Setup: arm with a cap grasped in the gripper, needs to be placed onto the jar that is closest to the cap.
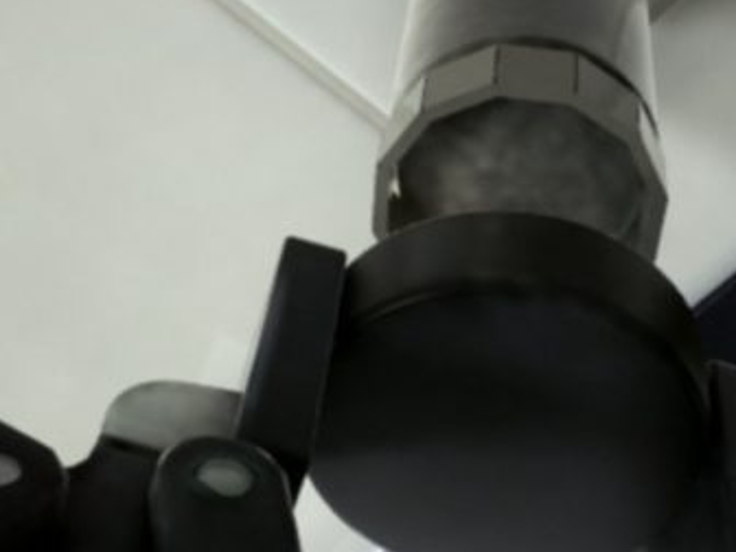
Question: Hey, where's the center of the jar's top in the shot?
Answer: [517, 216]
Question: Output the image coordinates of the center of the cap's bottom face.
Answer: [506, 369]
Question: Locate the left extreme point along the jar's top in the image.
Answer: [368, 209]
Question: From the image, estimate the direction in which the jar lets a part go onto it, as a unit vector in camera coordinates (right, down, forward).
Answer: [0.06, -0.60, 0.80]
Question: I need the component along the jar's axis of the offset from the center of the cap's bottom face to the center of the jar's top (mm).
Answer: 36
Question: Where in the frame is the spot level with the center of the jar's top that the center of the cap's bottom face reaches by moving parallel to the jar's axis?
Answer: [514, 203]
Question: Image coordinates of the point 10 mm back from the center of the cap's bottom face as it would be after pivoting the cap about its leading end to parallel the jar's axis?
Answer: [503, 425]
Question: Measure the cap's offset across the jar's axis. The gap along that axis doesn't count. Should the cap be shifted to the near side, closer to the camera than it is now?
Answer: No
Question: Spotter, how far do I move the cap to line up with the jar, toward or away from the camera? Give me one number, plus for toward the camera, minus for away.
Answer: -2 mm
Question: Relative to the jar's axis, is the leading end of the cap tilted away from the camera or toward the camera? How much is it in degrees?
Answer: 4.2° toward
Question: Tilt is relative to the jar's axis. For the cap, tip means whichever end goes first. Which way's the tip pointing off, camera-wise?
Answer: Toward the camera.
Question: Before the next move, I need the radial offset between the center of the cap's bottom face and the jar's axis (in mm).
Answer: 2
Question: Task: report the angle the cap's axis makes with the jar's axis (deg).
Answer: 4.4
